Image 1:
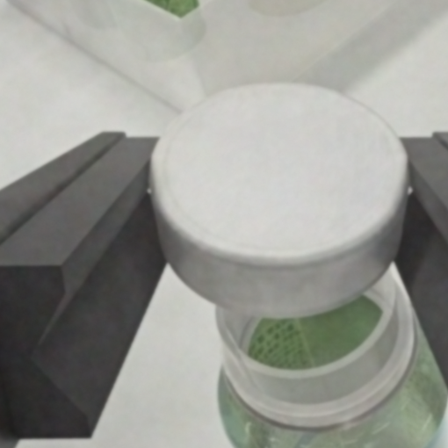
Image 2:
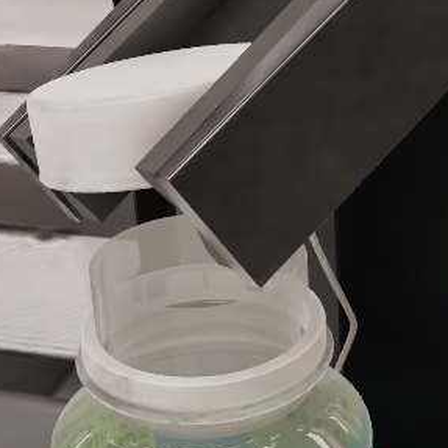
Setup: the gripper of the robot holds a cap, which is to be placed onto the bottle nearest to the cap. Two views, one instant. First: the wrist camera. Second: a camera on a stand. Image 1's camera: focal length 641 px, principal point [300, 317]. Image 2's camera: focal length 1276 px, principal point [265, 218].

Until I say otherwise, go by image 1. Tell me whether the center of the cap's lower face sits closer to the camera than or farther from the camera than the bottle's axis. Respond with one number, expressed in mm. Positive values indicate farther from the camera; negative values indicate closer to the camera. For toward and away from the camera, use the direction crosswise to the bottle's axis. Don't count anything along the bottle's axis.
2.9

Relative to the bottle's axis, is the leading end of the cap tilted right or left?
left

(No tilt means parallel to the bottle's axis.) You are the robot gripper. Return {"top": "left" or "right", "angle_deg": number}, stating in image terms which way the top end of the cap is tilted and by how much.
{"top": "right", "angle_deg": 12}

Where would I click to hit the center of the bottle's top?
[303, 296]

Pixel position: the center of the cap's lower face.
[280, 218]

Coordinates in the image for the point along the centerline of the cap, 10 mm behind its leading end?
[280, 174]

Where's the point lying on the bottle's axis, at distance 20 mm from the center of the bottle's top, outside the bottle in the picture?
[280, 228]

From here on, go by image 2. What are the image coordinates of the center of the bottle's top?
[198, 259]

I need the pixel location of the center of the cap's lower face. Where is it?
[173, 152]

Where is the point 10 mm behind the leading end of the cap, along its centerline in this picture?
[161, 88]

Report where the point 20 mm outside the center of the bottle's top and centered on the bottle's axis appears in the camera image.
[189, 142]

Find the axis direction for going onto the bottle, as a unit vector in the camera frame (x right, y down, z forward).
[0.04, 0.90, 0.43]

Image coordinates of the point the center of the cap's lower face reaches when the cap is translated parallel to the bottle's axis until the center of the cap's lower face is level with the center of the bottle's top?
[182, 264]

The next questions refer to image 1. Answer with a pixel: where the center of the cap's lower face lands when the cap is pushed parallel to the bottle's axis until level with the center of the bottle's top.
[302, 284]

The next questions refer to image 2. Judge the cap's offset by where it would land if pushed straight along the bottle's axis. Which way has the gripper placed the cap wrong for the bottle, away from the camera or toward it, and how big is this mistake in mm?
Toward the camera, 1.5 mm.

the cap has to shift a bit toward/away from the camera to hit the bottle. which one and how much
away, 1.5 mm
